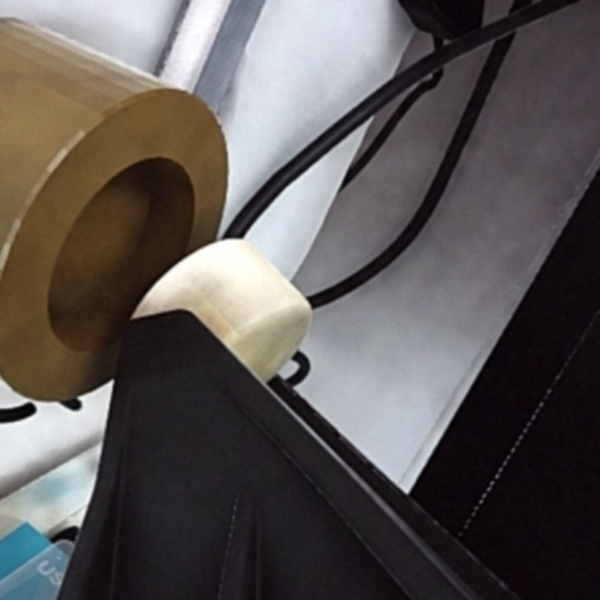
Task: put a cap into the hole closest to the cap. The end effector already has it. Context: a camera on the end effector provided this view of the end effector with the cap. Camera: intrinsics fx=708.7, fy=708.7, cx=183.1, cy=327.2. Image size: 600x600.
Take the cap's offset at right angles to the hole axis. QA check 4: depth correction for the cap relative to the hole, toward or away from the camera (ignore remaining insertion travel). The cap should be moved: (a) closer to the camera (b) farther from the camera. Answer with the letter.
a
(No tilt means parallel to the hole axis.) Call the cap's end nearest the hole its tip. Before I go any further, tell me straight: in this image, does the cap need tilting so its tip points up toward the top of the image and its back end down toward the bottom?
No
